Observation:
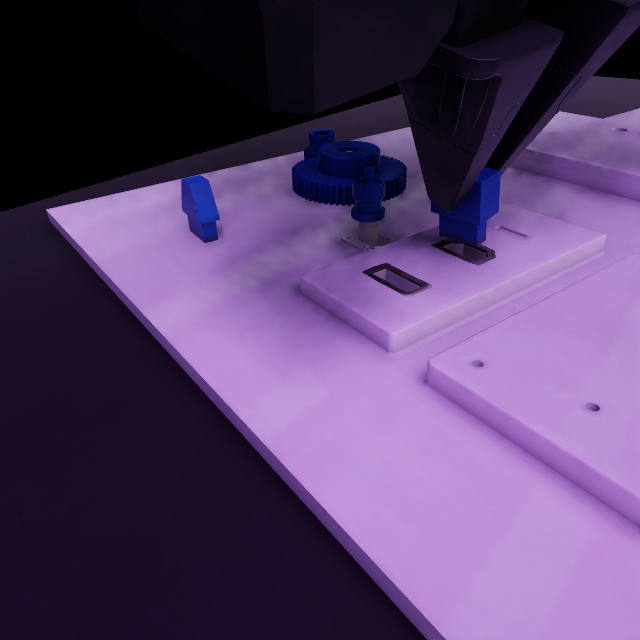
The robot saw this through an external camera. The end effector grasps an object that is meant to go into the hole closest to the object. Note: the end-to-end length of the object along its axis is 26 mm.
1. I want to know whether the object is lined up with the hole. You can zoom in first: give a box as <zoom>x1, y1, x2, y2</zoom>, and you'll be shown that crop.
<zoom>420, 170, 530, 280</zoom>
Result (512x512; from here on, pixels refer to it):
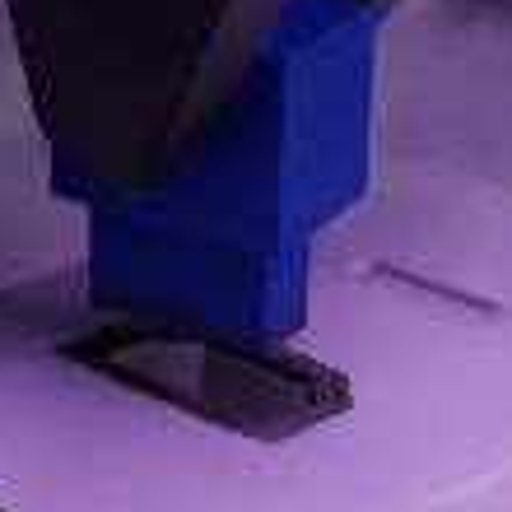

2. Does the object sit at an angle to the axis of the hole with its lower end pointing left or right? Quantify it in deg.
right, 5°

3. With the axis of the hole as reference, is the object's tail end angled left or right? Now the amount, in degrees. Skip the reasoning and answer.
left, 5°

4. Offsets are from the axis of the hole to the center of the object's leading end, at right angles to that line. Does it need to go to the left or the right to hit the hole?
right

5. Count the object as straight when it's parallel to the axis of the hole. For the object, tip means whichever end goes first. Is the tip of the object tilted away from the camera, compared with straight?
Yes

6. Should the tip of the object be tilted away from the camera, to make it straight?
No
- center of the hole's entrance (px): [216, 371]
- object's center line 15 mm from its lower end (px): [205, 139]

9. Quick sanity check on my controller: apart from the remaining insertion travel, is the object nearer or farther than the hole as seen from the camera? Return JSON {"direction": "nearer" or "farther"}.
{"direction": "nearer"}
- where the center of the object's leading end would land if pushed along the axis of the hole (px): [195, 381]
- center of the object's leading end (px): [203, 309]
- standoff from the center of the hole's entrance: 6 mm
